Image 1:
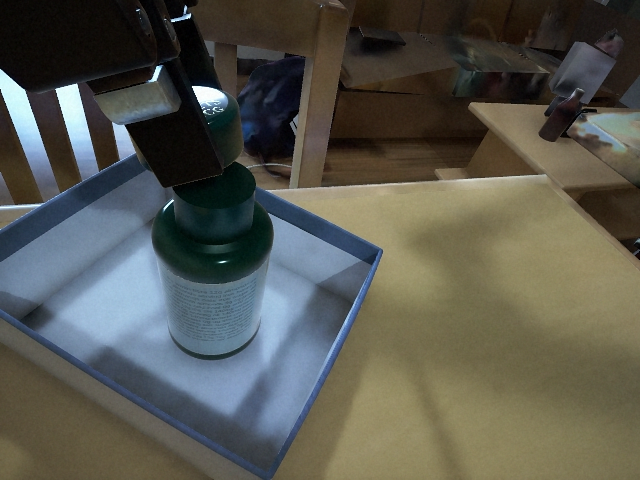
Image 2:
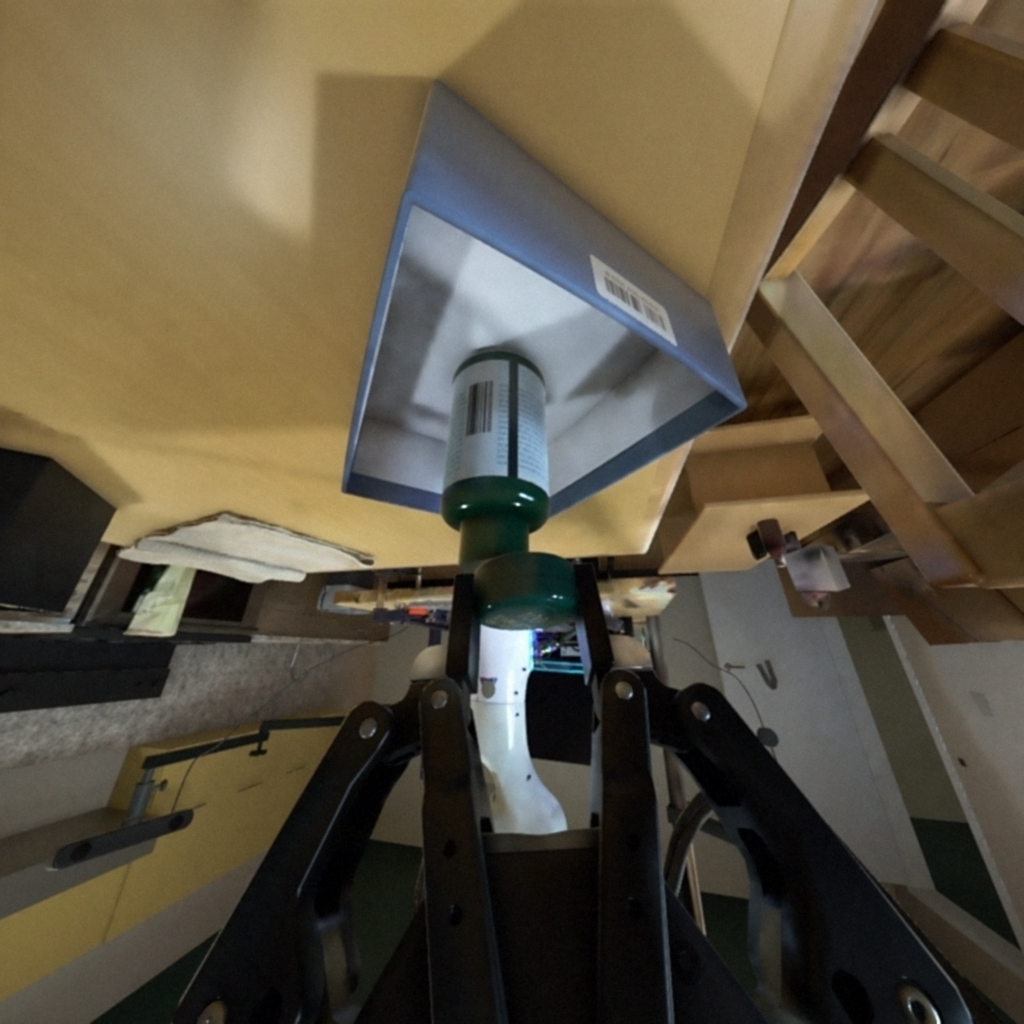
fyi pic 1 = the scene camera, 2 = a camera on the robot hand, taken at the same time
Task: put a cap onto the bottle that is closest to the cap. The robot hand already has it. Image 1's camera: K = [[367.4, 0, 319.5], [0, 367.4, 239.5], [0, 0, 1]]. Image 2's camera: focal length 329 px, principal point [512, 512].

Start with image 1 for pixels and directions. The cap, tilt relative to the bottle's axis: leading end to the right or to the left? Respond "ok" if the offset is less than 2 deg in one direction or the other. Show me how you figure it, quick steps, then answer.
Leading end at [192, 149]
10 mm back along its center line: [186, 126]
If it were straight, that would be at [191, 127]
The difference has a component of 4.8 px to the left
At about 2.86 px/mm, that's 4.8 / 2.86 = 1.7 mm
Its back end leans asin(1.7 / 10) = 10° that way, so its leading end points to the right
Answer: Right
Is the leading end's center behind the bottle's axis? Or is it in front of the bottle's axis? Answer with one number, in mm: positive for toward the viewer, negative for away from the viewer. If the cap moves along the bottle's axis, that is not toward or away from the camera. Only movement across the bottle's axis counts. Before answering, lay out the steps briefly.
Image 1: leading end at [192, 149], bottle at [214, 181]
Image 2: leading end at [523, 573], bottle at [493, 568]
Let g be the gap along the axis, d the offset away from image 1's camera, and s the offset to the right in image 1
s ≈ -7.6 mm
In image 1 it looks 11.7 mm out along the axis: 0.78 g + 0.63 d + 0.02 s = 11.7
In image 2 it looks 12.1 mm across the axis (right is positive): 0.98 d + 0.21 s = 12.1
Solving: g = 3.9 mm, d = 14.0 mm
Answer: -14.0
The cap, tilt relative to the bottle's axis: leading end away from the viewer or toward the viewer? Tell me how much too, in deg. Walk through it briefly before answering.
Leading end at [192, 149]
10 mm back along its center line: [186, 126]
If it were straight, that would be at [191, 127]
The difference has a component of 1.3 px away from the viewer
At about 1.47 px/mm, that's 1.3 / 1.47 = 0.9 mm
Its back end leans asin(0.9 / 10) = 5° that way, so its leading end points toward the viewer
Answer: 5 deg toward
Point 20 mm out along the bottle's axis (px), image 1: [214, 135]
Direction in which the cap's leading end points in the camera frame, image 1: [-0.01, 0.72, 0.70]
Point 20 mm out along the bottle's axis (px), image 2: [492, 617]
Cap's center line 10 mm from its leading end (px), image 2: [525, 597]
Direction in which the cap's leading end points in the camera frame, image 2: [-0.05, -0.83, 0.55]
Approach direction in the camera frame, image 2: [0.01, -0.92, 0.39]
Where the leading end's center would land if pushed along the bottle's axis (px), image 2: [523, 563]
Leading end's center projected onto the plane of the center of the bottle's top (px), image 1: [193, 158]
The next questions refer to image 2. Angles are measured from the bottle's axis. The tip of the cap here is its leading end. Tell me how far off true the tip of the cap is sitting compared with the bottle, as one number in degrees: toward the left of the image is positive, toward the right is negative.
3°
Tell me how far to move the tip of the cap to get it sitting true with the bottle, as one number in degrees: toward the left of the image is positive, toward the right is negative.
-3°
